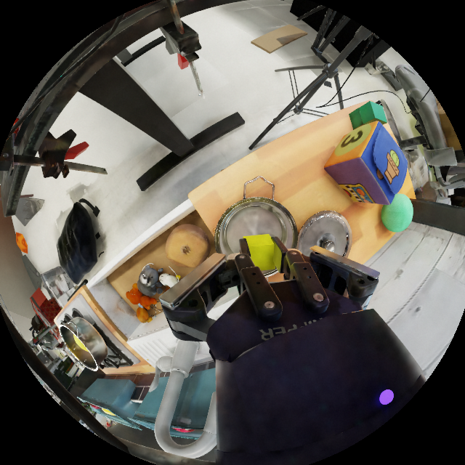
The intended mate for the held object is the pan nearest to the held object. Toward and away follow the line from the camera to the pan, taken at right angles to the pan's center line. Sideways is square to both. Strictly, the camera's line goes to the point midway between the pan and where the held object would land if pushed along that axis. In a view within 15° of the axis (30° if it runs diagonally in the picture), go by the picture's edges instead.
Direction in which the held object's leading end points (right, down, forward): [-0.04, -0.36, 0.93]
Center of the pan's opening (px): (257, 240)

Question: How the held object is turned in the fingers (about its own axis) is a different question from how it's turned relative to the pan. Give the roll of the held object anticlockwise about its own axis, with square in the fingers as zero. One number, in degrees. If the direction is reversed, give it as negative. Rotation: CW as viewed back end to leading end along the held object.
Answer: +2.2
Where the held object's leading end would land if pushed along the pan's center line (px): (255, 244)
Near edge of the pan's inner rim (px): (238, 202)
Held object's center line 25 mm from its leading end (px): (260, 258)

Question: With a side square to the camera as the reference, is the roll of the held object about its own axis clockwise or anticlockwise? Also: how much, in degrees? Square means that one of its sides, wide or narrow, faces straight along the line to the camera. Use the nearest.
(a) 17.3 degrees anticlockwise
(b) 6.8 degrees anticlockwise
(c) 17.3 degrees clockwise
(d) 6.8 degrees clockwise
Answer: c
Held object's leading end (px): (256, 246)
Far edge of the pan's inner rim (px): (273, 273)

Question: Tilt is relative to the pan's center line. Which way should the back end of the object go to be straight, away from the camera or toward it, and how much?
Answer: Toward the camera, 10.4 degrees.

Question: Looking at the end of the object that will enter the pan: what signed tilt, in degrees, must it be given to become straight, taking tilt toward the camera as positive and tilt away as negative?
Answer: -10.4°
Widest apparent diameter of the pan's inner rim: 82 px
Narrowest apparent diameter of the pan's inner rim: 78 px
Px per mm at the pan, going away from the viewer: 0.8
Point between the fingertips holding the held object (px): (258, 245)
